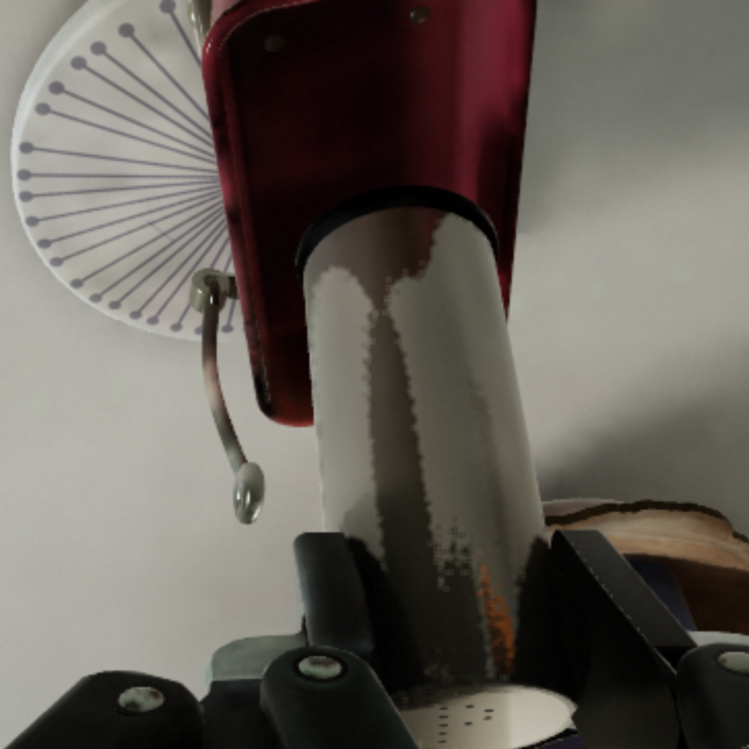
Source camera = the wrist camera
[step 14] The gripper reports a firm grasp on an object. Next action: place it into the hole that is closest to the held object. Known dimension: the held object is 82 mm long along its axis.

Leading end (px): (395, 252)
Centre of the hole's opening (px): (377, 237)
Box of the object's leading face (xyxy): [295, 182, 495, 313]
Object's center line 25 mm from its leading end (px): (411, 373)
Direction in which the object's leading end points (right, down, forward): [-0.03, -0.84, 0.54]
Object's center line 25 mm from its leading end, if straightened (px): (429, 363)
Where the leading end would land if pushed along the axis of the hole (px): (390, 235)

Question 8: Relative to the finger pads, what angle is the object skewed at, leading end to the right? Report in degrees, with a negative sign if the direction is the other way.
-1

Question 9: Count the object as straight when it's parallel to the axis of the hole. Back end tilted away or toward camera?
away

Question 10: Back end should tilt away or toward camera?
toward

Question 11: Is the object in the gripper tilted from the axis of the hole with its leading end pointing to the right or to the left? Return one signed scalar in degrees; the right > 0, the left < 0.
7

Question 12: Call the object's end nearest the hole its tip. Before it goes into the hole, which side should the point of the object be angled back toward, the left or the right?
It should be angled back toward the left.
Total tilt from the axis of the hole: 8°
